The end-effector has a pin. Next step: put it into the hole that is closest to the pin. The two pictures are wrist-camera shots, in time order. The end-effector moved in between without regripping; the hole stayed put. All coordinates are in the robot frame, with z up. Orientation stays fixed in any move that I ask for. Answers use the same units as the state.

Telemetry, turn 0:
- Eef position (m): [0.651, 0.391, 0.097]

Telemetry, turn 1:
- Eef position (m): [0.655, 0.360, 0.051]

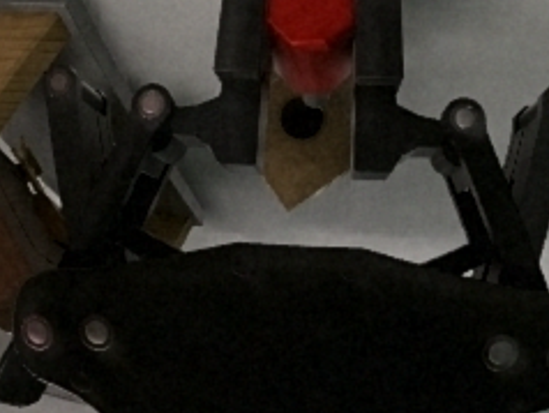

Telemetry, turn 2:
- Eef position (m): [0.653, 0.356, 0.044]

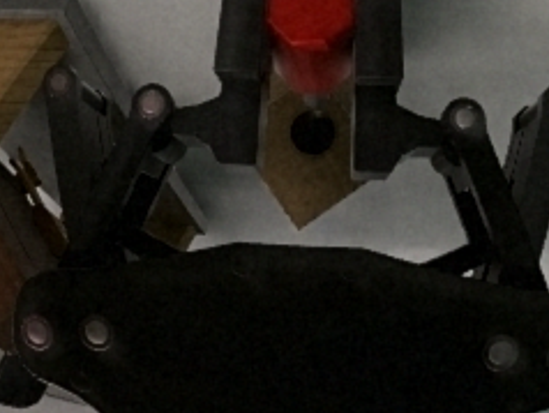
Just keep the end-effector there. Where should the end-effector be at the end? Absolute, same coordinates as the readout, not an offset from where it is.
[0.653, 0.356, 0.044]
